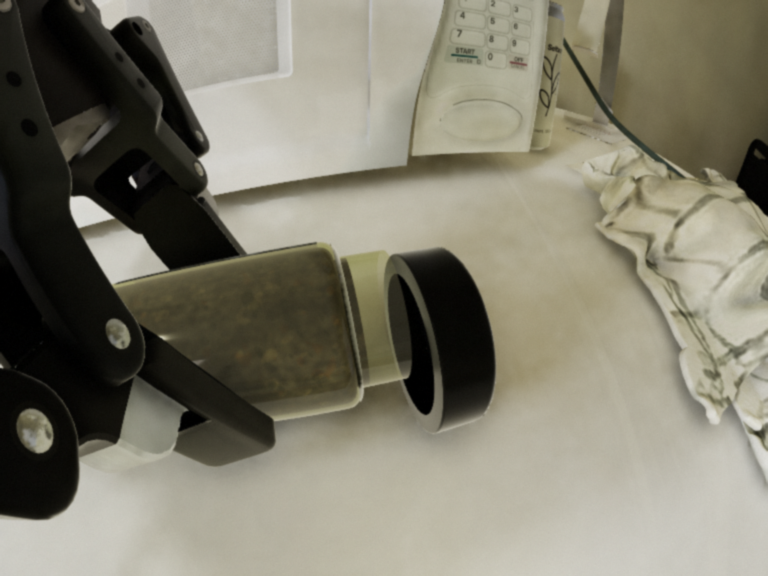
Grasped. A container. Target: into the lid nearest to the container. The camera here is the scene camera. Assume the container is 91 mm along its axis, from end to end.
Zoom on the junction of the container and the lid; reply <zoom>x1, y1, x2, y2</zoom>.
<zoom>160, 100, 530, 470</zoom>
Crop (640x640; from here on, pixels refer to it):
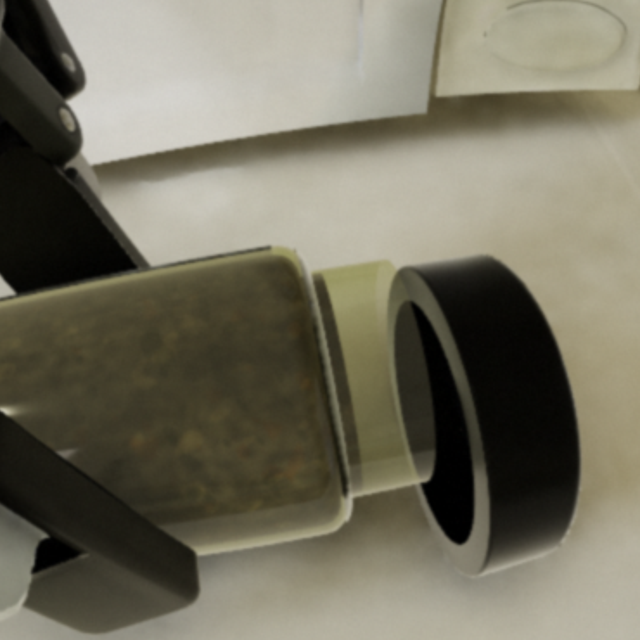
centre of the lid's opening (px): [428, 423]
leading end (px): [401, 371]
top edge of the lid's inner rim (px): [402, 302]
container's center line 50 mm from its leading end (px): [86, 425]
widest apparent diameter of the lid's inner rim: 250 px
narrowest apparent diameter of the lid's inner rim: 60 px
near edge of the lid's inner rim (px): [466, 423]
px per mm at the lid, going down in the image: 7.1
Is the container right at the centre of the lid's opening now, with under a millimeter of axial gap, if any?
yes
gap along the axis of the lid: 0.5 mm
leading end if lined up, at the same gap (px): [424, 424]
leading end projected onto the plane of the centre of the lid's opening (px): [404, 370]
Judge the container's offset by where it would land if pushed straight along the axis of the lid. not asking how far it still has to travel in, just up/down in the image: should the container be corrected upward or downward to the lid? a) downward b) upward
a
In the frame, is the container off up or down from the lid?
up
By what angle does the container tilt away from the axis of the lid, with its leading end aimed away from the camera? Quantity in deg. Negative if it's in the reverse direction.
-1
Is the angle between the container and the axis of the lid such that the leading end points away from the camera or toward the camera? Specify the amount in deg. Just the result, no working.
toward, 1°
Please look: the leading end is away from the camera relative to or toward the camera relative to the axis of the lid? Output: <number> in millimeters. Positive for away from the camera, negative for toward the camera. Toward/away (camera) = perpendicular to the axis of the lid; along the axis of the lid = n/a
7.8
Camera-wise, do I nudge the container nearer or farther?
nearer
